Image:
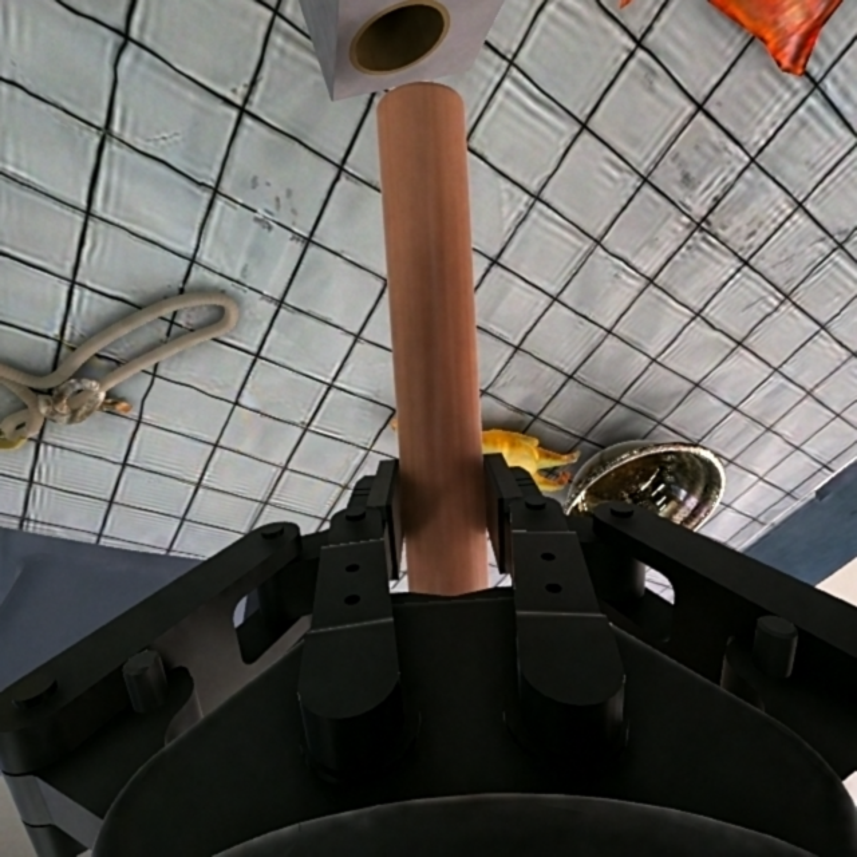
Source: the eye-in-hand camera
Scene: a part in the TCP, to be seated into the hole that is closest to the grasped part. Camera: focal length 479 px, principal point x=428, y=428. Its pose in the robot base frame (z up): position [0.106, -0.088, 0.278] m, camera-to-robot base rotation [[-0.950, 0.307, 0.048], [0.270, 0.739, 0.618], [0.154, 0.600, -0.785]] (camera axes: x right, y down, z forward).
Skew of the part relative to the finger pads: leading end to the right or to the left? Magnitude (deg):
0 degrees
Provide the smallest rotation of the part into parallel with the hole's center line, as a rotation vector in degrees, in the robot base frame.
[-5, -7, 13]
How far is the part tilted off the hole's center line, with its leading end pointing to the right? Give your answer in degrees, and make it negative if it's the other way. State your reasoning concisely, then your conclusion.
Leading end at x=419, y=107
50 mm back along its center line: x=430, y=281
If it were straight, that would be at x=470, y=275
The difference has a component of 39.2 px to the left
At about 3.29 px/mm, that's 39.2 / 3.29 = 11.9 mm
Its tail end leans asin(11.9 / 50) = 14° that way, so its leading end points to the right
=> 14
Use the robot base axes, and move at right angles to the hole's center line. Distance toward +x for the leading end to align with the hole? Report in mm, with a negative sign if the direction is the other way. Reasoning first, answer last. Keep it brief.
Move to the right ≈ -0.1 mm, along [-0.99, -0.06, 0.11]
Move further from the camera ≈ 3.8 mm, along [-0.13, 0.47, -0.87]
x: -0.1 × -0.99 + 3.8 × -0.13 = -0.4 mm
=> -0.4
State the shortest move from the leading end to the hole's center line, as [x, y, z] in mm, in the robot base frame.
[-0.4, 1.8, -3.3]
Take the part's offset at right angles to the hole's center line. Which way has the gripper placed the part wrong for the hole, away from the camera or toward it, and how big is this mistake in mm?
Toward the camera, 3.8 mm.
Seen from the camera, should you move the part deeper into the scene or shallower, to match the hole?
Deeper
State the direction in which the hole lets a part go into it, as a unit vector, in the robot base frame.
[0.00, -0.88, -0.48]
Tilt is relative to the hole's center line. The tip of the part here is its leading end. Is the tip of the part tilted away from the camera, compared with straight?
Yes
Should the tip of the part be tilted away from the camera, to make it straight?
No
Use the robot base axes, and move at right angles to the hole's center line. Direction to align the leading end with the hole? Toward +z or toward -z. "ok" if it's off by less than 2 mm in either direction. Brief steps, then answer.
Move to the right ≈ -0.1 mm, along [-0.99, -0.06, 0.11]
Move further from the camera ≈ 3.8 mm, along [-0.13, 0.47, -0.87]
z: -0.1 × 0.11 + 3.8 × -0.87 = -3.3 mm
=> -z
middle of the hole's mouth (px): x=399, y=40
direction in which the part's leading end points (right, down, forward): [-0.06, -0.99, -0.09]
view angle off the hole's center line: 62 degrees
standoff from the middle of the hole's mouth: 20.2 mm
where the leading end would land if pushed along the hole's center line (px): x=397, y=33
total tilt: 15 degrees
